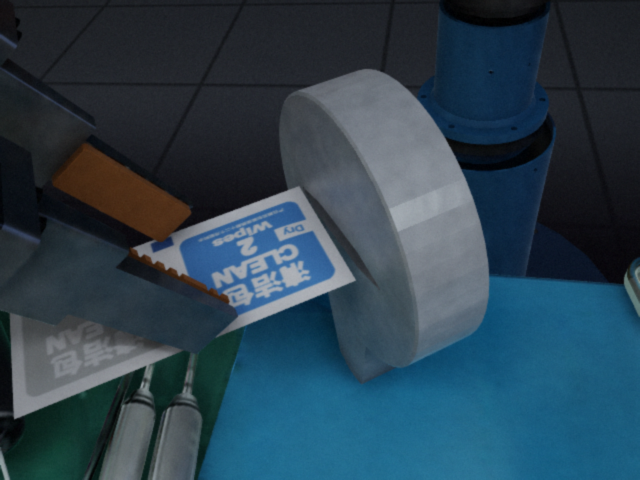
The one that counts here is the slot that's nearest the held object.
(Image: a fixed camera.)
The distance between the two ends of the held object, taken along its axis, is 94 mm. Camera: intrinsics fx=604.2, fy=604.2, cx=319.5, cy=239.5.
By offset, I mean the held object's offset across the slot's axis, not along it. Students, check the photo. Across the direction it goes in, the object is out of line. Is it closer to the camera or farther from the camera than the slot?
Farther
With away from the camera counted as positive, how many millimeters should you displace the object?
-2 mm
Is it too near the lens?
No
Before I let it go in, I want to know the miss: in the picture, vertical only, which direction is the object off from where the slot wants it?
Up
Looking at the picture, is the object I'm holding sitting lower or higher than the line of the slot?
higher
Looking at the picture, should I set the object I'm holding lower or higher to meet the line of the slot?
lower
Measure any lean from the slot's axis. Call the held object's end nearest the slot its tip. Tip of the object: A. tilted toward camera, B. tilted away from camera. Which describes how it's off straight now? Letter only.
A
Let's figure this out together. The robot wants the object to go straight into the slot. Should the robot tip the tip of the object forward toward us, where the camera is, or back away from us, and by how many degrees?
Back away from us, 5 degrees.
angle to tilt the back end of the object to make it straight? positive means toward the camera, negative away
+5°
